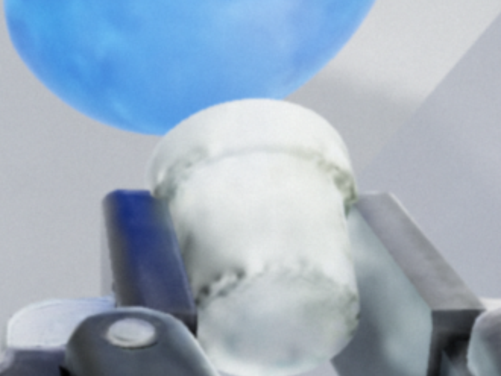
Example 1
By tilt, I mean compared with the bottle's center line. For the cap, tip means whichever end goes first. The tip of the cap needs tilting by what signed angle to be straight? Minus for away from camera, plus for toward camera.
+4°
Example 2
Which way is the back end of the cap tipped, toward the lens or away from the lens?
Toward the lens
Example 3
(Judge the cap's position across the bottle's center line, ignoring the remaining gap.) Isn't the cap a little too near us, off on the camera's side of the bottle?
No
